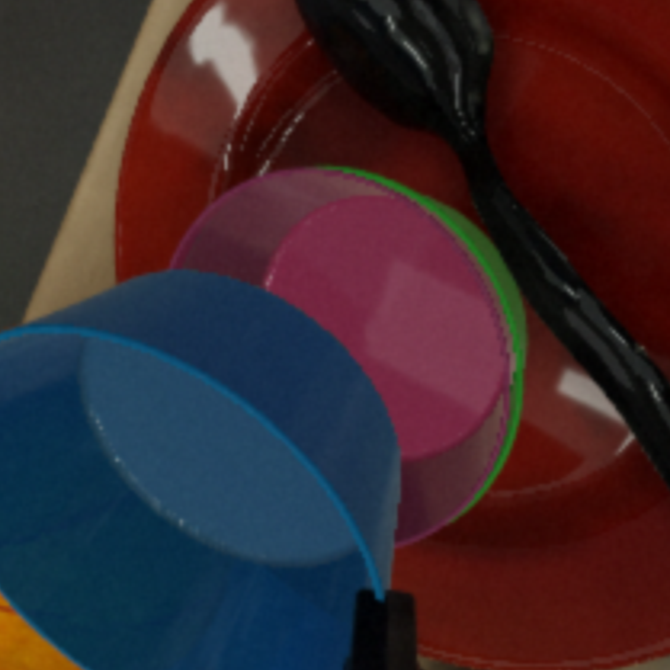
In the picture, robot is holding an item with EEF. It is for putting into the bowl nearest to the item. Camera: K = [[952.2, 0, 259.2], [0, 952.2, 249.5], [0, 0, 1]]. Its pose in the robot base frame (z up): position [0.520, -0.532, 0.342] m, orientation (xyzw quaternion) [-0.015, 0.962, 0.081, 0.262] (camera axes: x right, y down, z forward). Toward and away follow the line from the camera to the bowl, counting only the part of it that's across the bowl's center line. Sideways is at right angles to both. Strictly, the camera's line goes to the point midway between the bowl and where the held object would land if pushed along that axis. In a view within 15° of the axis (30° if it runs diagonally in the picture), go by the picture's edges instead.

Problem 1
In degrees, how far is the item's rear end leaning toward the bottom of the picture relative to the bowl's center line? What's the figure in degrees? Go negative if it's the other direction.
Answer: 17.2
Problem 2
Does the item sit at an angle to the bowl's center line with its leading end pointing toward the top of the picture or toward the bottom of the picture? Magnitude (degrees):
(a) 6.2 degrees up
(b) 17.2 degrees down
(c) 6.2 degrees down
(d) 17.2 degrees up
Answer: d
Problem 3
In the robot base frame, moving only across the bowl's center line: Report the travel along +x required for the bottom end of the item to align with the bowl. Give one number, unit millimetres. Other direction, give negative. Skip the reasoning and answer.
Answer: -3.6
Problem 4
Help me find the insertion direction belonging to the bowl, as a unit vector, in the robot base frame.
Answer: [0.00, 0.00, -1.00]
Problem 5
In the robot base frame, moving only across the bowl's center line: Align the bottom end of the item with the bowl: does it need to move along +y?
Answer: no
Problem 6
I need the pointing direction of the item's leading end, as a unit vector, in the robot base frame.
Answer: [0.06, -0.32, -0.95]
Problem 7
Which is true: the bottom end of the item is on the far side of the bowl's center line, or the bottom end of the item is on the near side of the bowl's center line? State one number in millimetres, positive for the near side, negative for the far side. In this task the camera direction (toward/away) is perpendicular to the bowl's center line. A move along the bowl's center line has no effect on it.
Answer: -6.3
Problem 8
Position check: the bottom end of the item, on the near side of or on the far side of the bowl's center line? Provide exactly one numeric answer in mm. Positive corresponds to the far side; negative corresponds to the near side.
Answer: 6.3
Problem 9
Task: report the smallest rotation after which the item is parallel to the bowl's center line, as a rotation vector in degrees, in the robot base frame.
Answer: [18, 3, 0]
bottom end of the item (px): (232, 422)
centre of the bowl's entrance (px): (315, 363)
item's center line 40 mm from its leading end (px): (156, 524)
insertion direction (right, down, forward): [0.51, -0.15, 0.85]
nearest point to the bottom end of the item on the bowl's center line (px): (243, 403)
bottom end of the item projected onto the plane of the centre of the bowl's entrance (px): (304, 381)
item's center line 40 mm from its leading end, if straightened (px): (141, 474)
